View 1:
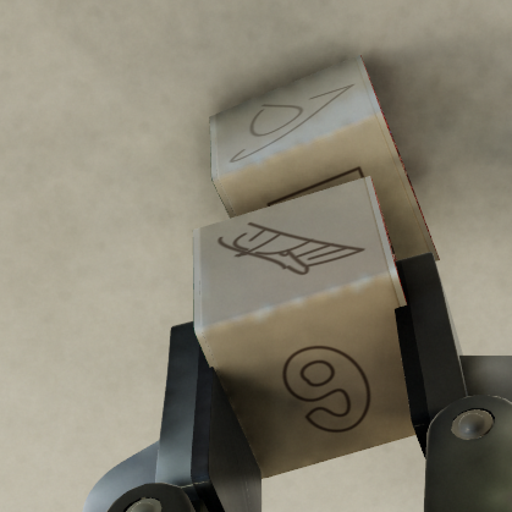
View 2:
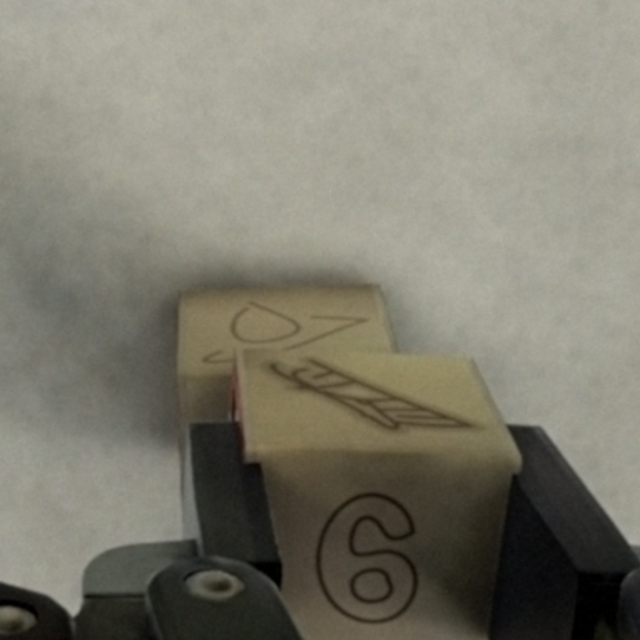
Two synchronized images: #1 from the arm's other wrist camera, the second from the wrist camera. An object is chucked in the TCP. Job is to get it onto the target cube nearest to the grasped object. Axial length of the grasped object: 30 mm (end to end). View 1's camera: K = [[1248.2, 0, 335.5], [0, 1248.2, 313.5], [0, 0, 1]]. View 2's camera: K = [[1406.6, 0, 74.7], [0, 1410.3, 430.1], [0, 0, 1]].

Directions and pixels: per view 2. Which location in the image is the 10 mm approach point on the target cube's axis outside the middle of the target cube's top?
(293, 508)
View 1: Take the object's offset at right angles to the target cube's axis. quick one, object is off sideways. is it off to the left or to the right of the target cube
to the left
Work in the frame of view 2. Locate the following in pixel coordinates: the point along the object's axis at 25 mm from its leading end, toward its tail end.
(363, 551)
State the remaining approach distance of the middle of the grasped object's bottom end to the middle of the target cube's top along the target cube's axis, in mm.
6 mm
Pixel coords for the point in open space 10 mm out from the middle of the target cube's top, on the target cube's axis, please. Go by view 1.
(334, 248)
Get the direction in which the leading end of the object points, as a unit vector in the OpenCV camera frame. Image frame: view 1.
[-0.10, -0.54, 0.83]
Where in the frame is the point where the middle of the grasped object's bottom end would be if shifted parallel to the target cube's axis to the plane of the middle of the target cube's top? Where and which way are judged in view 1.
(305, 260)
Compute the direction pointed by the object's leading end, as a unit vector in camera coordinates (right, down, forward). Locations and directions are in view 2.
[0.06, -0.42, 0.91]
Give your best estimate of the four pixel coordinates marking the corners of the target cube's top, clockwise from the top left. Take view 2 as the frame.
(175, 374), (404, 367), (395, 559), (183, 562)
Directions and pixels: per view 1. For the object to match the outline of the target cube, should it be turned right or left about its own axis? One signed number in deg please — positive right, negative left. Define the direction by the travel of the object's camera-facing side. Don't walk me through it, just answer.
-5
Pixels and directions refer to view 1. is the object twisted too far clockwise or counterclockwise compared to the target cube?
clockwise
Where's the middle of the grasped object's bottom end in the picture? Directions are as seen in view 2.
(340, 456)
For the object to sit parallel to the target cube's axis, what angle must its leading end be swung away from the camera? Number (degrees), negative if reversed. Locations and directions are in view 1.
4
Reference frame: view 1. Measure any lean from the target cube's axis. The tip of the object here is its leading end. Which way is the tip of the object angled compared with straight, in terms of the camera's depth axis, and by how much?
Toward the camera, 4°
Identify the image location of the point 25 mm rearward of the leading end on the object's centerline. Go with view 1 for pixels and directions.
(321, 363)
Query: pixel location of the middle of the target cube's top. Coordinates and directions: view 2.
(288, 469)
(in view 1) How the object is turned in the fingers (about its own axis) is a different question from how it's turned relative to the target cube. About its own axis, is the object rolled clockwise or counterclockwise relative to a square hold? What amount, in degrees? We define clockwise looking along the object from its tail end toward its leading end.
clockwise, 1°
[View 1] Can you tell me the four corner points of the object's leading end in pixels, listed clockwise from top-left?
(192, 228), (370, 173), (415, 321), (250, 369)
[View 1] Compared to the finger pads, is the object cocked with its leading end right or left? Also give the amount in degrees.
left, 3°
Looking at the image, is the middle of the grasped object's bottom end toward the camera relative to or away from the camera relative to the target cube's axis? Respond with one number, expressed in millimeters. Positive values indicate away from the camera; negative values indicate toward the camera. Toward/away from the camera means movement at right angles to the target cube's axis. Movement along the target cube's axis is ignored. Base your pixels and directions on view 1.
6
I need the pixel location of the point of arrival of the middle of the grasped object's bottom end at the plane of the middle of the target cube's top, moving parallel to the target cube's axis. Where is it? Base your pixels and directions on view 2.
(336, 435)
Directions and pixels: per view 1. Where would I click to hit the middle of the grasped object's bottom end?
(307, 276)
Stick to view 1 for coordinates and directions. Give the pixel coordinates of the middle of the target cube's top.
(329, 221)
